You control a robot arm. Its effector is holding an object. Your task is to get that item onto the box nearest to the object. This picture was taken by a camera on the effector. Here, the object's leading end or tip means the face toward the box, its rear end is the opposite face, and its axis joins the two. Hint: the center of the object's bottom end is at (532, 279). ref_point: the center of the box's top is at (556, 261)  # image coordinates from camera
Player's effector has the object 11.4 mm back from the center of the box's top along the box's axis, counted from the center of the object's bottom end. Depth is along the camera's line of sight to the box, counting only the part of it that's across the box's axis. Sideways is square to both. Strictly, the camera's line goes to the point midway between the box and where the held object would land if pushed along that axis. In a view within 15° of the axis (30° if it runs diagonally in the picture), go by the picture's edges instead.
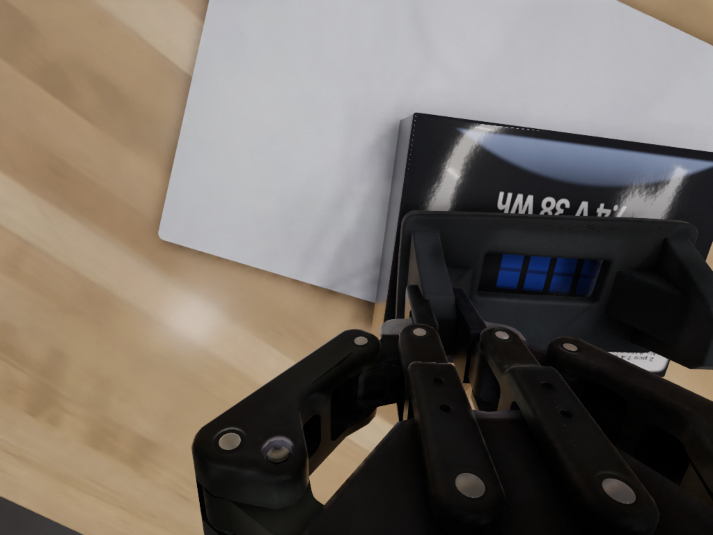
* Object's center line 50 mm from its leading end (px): (584, 331)
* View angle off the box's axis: 34°
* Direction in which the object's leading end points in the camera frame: [0.01, -0.37, 0.93]
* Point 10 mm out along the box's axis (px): (567, 266)
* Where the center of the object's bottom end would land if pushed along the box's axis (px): (521, 273)
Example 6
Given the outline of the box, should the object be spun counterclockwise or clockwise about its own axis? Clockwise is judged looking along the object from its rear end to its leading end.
Clockwise
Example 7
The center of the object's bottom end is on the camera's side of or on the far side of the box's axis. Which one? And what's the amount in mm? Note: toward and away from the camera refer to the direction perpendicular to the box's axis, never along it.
Camera's side, 13.5 mm
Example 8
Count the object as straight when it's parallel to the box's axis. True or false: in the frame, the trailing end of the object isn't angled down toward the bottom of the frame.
False
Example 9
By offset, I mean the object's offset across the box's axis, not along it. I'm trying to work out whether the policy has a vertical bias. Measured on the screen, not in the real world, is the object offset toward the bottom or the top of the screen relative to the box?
Bottom
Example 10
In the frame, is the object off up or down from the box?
down
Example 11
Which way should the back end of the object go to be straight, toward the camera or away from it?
Away from the camera, by 2°.
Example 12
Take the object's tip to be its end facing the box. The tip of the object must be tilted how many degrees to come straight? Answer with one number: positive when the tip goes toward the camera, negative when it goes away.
+2°
